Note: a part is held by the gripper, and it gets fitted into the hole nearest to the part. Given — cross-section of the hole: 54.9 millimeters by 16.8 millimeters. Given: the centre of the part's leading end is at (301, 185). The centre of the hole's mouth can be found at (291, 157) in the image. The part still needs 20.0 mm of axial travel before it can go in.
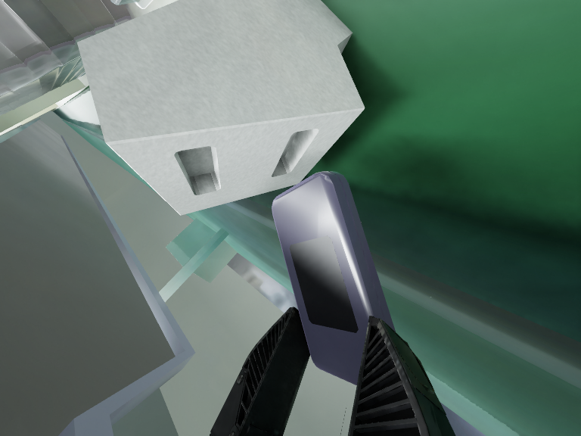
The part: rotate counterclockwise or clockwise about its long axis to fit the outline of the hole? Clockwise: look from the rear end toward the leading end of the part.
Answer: counterclockwise
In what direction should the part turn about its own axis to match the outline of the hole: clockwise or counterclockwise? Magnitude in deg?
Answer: 21° counterclockwise
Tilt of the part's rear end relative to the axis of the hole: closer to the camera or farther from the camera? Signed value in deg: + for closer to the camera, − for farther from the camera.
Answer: 1
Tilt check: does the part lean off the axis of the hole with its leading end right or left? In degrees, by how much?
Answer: 5° right
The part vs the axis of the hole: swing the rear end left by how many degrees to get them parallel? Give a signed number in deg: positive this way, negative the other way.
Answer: -5
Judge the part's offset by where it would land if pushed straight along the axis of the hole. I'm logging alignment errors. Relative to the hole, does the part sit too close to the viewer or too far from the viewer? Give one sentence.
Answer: It sits too close to the viewer.
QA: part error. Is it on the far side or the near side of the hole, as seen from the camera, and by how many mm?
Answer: Near side, 3.8 mm
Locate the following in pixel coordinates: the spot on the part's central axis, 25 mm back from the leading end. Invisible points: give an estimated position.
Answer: (312, 224)
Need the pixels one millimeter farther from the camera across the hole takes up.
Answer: 0.6
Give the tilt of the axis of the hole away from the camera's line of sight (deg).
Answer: 68
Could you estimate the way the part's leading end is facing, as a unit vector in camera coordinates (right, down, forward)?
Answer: [-0.27, -0.96, 0.11]
